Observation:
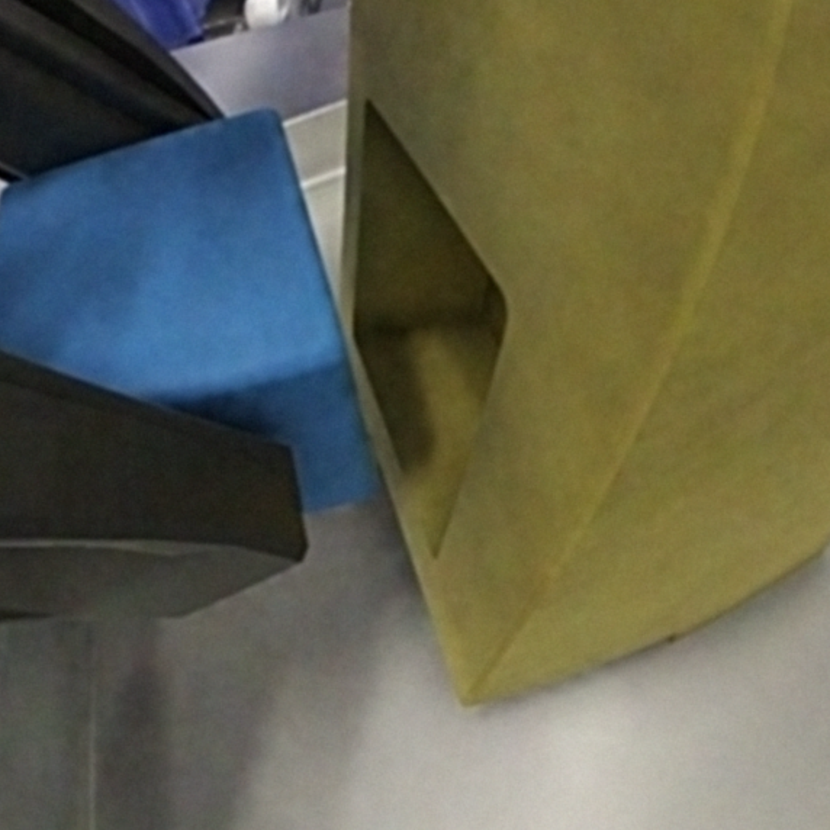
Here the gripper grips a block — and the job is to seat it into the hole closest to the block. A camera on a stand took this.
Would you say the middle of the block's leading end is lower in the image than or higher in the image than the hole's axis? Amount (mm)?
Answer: 3.5 mm higher

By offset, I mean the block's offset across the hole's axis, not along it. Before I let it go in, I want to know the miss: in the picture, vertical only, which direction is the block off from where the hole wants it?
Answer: Up

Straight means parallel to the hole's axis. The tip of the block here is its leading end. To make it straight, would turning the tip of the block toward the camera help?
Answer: No

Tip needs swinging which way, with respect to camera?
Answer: Away from the camera.

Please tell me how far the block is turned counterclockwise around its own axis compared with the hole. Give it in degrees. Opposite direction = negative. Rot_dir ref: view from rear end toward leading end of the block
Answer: -11

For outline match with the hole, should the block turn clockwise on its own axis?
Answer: no

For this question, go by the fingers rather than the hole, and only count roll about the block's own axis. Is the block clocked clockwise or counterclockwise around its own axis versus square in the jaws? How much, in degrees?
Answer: 1° clockwise

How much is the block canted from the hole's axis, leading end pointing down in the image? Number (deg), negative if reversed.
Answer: -8

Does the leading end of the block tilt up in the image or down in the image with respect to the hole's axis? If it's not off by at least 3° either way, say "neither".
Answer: up

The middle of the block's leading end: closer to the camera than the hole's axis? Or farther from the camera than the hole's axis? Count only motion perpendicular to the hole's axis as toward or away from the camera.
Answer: farther

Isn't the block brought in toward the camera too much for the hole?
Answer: No

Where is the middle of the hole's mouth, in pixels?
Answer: (404, 324)

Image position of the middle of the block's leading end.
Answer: (332, 304)

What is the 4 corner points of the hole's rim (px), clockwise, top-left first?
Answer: (365, 93), (511, 305), (435, 565), (351, 333)

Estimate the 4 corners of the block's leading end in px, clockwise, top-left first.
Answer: (275, 98), (349, 351), (383, 498), (323, 280)

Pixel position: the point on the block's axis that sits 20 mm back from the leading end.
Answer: (173, 346)

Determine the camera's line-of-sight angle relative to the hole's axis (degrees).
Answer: 73

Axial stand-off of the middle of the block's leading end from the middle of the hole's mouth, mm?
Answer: 7.6 mm

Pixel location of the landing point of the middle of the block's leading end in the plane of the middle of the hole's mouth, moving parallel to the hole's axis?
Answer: (393, 296)

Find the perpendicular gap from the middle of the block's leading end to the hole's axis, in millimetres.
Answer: 4.6

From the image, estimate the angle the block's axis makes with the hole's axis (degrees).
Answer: 13
